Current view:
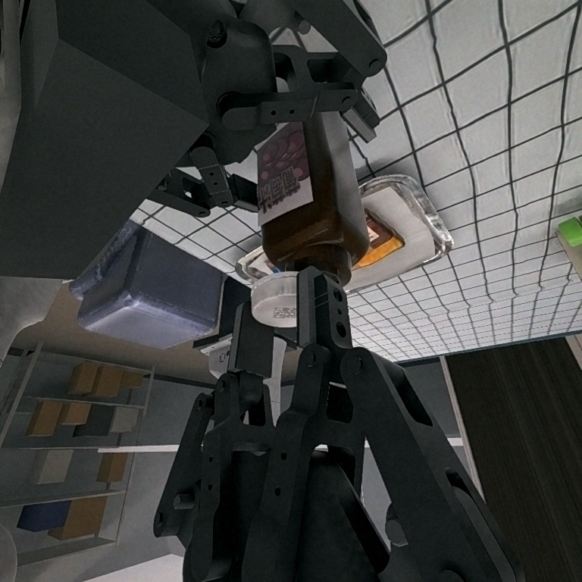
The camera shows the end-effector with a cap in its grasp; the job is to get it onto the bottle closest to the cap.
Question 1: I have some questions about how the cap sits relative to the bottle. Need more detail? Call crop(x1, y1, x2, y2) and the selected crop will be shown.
crop(170, 160, 370, 360)
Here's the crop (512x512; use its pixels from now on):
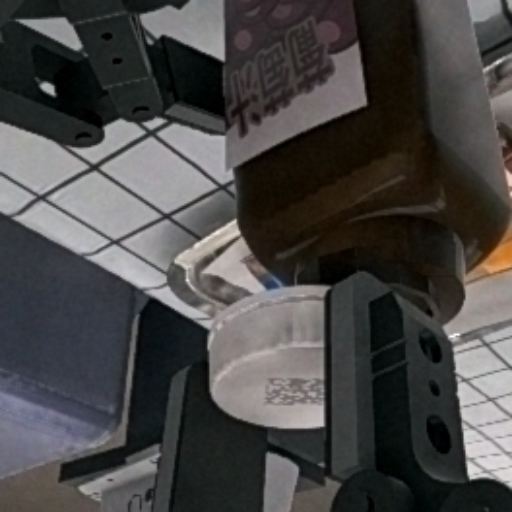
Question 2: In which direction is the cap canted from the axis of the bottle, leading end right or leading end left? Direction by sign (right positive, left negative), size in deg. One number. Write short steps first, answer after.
Leading end at (303, 336)
10 mm back along its center line: (305, 380)
If it were straight, that would be at (304, 380)
The difference has a component of 1.7 px right
At about 5.02 px/mm, that's 1.7 / 5.02 = 0.3 mm
Its back end leans asin(0.3 / 10) = 2° that way, so its leading end points left
Answer: -2
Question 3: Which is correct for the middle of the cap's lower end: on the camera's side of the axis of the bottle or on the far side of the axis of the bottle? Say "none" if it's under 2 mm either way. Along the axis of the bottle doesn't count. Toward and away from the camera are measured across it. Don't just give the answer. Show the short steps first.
Leading end at (303, 336), bottle at (366, 321)
Gap along the axis ≈ 10.1 mm
Pushed straight on, it lands at (302, 294)
Its miss has a component of 28.7 px towards the camera
Scale that way ≈ 2.33 px/mm
Offset = 28.7 / 2.33 = 12.3 mm
Answer: camera's side
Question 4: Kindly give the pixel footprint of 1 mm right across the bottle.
4.4
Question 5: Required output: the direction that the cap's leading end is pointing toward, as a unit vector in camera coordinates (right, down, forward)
[-0.05, -0.87, 0.49]
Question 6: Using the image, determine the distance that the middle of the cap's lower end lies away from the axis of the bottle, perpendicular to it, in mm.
18.4 mm
